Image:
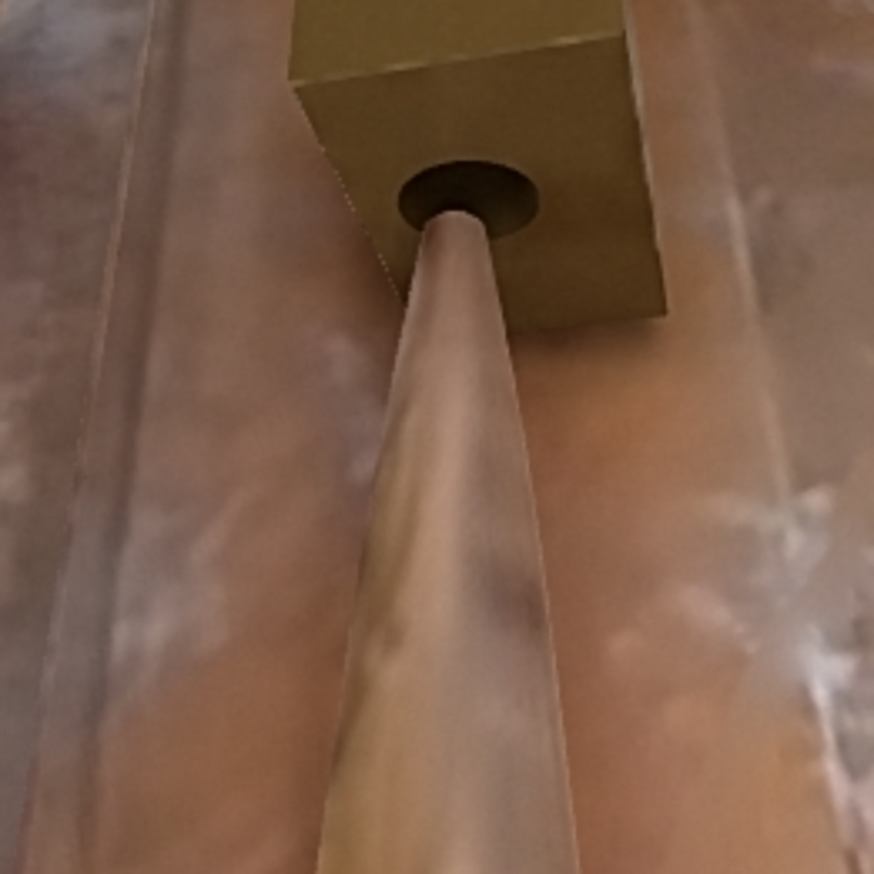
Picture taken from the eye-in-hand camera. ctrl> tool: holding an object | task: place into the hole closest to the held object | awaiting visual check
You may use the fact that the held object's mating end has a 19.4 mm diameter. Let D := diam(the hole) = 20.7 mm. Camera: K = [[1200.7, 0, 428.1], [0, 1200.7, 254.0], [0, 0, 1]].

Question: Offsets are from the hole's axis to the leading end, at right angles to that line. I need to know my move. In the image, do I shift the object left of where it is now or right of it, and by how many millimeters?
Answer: Right of it, 2.0 mm

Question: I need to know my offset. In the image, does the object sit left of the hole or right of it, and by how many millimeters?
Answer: Left of it, 2.0 mm

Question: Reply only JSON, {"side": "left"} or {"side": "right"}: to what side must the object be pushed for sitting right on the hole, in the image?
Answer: {"side": "right"}

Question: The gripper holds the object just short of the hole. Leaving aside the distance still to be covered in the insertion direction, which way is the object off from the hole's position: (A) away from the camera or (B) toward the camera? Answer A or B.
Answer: B
